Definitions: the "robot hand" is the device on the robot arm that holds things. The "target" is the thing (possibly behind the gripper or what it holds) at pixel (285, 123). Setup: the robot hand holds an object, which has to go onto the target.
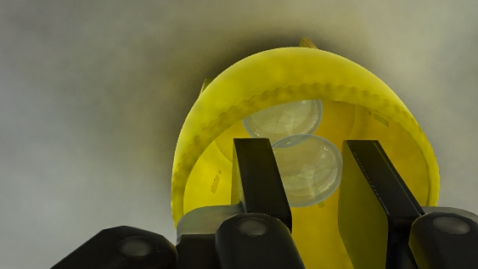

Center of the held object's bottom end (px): (298, 162)
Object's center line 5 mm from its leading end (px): (301, 179)
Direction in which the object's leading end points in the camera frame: [-0.02, -0.62, 0.79]
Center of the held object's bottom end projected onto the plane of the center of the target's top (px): (284, 115)
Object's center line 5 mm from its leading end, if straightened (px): (302, 176)
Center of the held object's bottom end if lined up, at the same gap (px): (298, 171)
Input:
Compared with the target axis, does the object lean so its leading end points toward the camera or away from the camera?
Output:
Toward
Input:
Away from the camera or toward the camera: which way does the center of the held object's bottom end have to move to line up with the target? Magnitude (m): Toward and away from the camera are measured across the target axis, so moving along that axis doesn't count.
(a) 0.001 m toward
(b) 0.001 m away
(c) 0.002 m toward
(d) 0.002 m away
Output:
d
